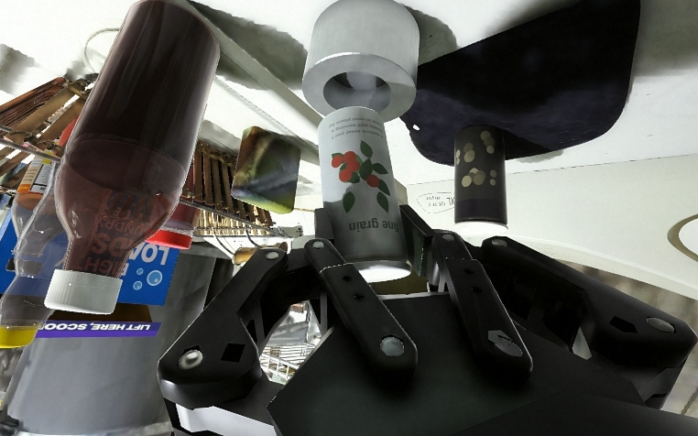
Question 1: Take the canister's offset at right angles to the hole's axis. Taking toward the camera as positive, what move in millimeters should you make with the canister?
-2 mm

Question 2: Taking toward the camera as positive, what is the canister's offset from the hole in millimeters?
2 mm

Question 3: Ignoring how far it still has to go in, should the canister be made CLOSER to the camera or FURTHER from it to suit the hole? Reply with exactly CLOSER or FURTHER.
FURTHER

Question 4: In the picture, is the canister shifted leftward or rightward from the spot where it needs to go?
It's shifted leftward.

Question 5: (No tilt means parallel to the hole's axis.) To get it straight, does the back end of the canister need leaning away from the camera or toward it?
Away from the camera

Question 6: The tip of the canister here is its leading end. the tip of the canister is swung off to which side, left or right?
left

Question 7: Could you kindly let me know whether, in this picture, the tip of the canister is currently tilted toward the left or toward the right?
The tip is tilted toward the left.

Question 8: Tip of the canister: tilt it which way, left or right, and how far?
12° to the right
